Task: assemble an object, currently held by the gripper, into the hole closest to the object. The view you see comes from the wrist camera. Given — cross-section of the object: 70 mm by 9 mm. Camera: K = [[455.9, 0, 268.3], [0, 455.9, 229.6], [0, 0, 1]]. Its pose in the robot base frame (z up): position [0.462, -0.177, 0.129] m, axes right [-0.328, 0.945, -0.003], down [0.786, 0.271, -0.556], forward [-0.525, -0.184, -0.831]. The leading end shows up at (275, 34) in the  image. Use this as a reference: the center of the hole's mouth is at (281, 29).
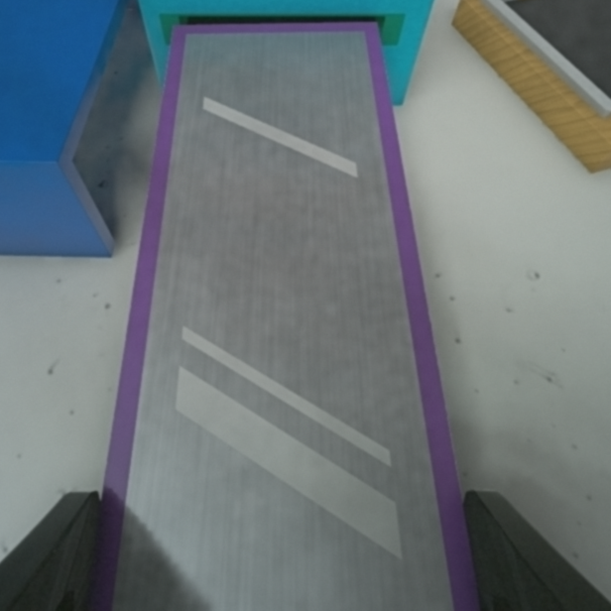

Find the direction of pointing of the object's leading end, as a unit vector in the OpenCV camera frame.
[0.00, -0.88, 0.48]
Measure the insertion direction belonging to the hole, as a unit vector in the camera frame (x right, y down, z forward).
[0.01, -0.83, 0.56]
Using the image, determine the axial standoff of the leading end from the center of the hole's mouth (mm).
2.3 mm
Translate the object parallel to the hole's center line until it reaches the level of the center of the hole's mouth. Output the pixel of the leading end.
(275, 30)
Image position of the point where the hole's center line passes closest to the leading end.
(281, 33)
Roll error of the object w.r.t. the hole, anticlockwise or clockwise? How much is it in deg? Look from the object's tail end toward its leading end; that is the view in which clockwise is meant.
0°
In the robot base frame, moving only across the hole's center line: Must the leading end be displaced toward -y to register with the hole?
No
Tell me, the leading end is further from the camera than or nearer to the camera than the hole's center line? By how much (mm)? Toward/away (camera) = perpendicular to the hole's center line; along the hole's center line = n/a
Further, 0.1 mm
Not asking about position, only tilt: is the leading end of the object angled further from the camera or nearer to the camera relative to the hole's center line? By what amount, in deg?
Nearer, 5°
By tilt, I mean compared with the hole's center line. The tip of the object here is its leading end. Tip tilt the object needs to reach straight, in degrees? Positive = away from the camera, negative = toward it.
+5°
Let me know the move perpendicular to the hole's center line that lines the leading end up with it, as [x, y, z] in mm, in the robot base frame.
[-0.7, 2.1, 0.1]
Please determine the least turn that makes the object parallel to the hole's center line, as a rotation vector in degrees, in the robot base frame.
[2, -5, -1]
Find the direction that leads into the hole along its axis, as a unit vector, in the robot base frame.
[-0.95, -0.32, 0.00]
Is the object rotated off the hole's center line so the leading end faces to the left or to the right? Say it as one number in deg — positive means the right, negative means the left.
-1
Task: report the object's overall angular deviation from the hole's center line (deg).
5°
